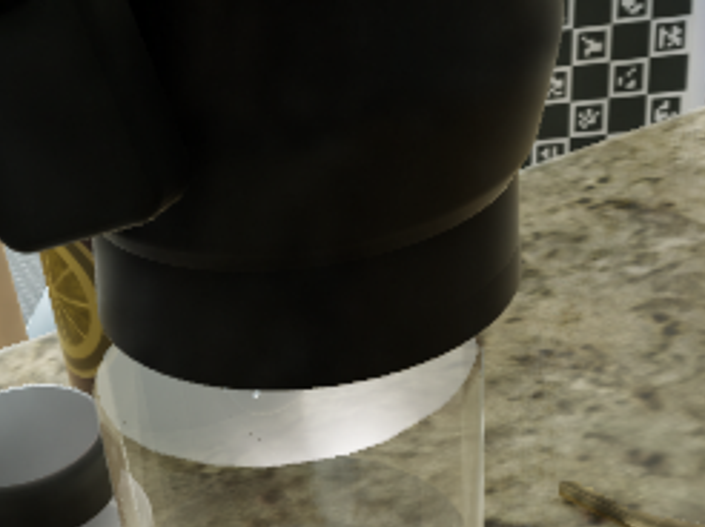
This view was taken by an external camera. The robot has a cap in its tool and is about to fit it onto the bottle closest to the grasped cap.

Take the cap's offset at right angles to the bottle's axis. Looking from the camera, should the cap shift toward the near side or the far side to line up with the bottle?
Near side
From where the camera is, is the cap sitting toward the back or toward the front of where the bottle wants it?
back
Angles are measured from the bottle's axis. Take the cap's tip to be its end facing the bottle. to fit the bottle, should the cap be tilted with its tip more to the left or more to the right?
right
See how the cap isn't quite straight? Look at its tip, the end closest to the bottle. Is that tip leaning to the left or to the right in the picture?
Left
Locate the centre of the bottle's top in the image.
[279, 354]
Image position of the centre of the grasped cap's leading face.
[301, 280]
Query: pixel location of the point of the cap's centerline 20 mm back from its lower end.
[291, 113]
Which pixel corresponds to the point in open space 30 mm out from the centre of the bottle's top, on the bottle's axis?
[250, 102]
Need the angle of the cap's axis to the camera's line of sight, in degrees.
62°
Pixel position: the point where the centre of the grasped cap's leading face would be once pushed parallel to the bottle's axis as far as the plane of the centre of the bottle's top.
[304, 316]
